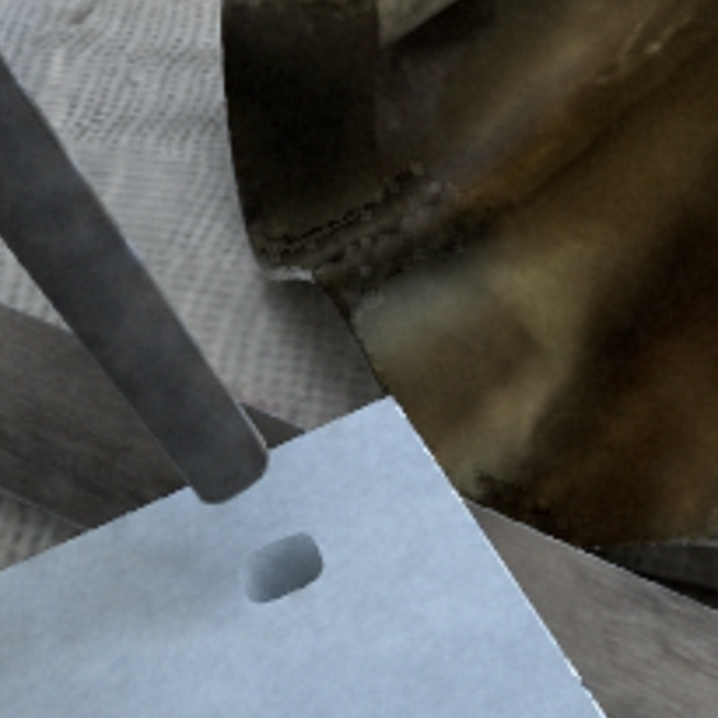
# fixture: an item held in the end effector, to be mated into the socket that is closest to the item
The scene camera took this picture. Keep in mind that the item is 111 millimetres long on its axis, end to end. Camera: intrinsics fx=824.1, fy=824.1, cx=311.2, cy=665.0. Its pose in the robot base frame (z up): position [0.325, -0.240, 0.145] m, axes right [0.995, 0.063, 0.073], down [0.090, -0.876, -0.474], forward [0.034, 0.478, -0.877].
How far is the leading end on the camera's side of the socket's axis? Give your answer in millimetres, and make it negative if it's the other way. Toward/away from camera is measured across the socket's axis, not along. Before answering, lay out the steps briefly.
Leading end at [238, 479], socket at [280, 567]
Gap along the axis ≈ 12.5 mm
Pushed straight in, it lands at [287, 578]
Its miss has a component of 12.9 px toward the camera
Scale that way ≈ 6.43 px/mm
Offset = 12.9 / 6.43 = 2.0 mm
Final answer: 2.0

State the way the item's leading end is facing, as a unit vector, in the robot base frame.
[0.59, -0.28, -0.76]

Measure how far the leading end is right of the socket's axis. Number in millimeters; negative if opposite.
0.2

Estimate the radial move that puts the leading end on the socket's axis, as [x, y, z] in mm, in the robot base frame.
[-0.8, 1.7, -0.7]

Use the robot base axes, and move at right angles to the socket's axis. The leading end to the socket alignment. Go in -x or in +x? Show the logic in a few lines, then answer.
Move right ≈ -0.2 mm, along [0.85, 0.44, 0.29]
Move away from the camera ≈ 2.0 mm, along [-0.34, 0.88, -0.33]
x: -0.2 × 0.85 + 2.0 × -0.34 = -0.8 mm
Final answer: -x

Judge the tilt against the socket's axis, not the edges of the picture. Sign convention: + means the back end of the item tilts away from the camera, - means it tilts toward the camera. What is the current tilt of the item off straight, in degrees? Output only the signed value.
+12

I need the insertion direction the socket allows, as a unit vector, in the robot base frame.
[0.40, -0.18, -0.90]

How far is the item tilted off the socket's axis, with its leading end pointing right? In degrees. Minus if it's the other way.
9

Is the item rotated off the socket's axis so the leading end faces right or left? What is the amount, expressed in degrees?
Right, 9 degrees
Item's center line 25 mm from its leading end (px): [40, 203]
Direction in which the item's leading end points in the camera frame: [0.51, 0.66, 0.55]
